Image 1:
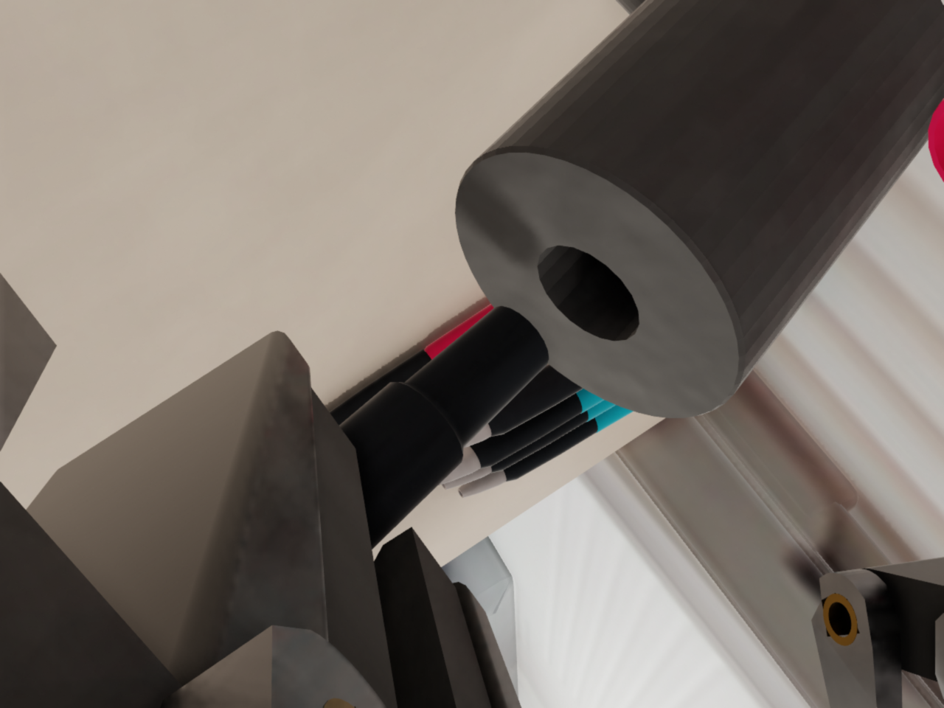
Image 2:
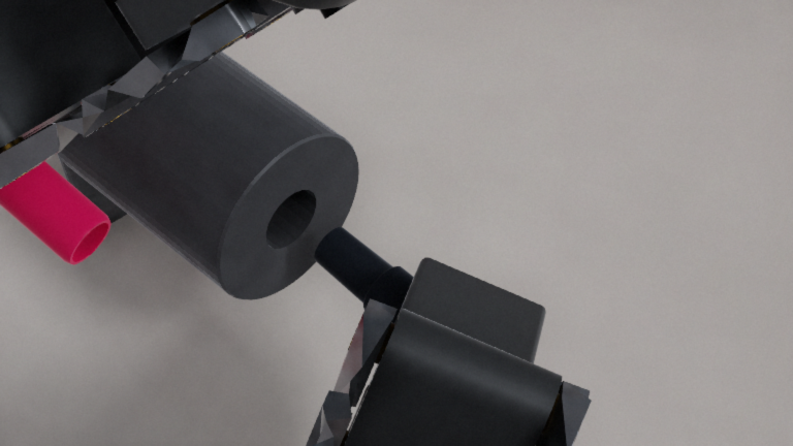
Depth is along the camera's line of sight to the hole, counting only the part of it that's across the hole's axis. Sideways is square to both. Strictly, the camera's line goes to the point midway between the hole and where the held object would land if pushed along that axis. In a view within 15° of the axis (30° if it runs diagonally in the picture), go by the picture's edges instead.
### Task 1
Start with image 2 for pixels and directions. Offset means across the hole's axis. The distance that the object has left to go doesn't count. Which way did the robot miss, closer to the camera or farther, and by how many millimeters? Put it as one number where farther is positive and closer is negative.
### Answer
+2.8 mm
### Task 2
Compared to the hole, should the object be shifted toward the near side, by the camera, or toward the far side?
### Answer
Toward the near side, 2.8 mm.
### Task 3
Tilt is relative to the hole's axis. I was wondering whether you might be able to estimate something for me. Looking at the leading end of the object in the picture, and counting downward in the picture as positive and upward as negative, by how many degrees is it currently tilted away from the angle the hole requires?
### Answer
-3°
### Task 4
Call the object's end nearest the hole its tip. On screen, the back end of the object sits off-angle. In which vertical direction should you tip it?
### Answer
Up
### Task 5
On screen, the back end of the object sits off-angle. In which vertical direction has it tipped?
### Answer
Down
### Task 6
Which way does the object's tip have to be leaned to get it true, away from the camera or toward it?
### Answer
Away
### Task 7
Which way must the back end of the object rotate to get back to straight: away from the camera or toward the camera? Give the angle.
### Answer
Toward the camera, 4°
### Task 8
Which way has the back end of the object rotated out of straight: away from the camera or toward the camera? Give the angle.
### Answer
Away from the camera, 4°
